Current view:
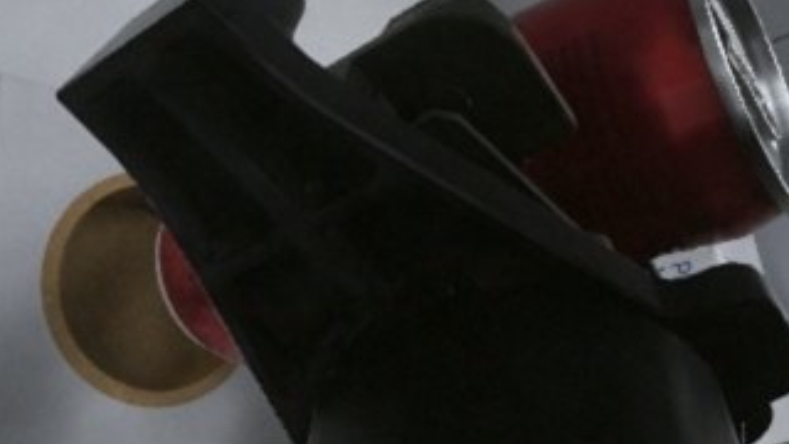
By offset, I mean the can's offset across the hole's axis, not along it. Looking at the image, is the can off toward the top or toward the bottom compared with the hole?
It's off toward the bottom of the image.

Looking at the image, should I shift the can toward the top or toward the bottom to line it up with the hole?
Shift it toward the top of the image.

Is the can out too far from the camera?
Yes

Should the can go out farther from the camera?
No

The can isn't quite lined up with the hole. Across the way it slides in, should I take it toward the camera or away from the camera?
toward
